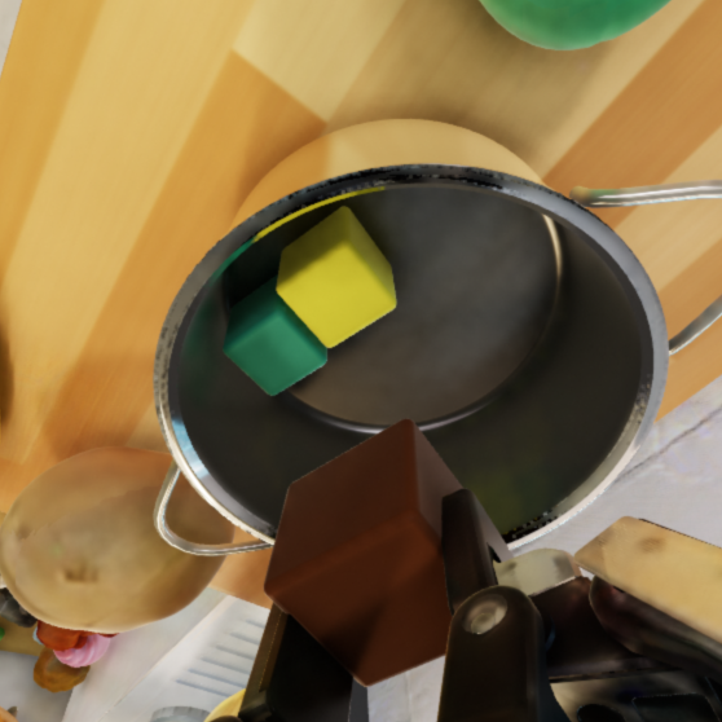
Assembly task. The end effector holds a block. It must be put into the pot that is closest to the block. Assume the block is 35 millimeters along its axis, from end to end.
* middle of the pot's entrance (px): (407, 425)
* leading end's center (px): (387, 500)
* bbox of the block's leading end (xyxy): [286, 412, 486, 573]
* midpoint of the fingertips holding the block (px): (390, 561)
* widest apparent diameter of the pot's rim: 486 px
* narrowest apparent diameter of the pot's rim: 376 px
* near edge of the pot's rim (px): (391, 185)
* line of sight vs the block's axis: 37 deg
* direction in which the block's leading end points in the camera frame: [0.04, -0.51, 0.86]
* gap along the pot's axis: 21.2 mm
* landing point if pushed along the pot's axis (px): (383, 440)
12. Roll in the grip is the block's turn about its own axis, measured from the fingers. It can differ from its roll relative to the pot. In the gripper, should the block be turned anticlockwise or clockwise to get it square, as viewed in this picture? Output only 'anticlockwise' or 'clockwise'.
clockwise
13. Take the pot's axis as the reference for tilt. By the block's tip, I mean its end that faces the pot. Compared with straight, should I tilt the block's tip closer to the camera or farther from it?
Closer to the camera.
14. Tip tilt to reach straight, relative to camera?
11° toward the camera.
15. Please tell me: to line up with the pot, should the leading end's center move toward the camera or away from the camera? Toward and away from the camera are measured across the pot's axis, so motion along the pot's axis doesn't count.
toward
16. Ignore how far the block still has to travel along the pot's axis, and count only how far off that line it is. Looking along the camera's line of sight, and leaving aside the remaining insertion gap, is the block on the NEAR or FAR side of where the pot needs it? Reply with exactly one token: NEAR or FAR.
FAR
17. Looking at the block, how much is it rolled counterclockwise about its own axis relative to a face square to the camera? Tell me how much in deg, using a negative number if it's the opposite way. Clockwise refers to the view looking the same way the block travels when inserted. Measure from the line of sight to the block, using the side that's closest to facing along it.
34
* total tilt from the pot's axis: 11 deg
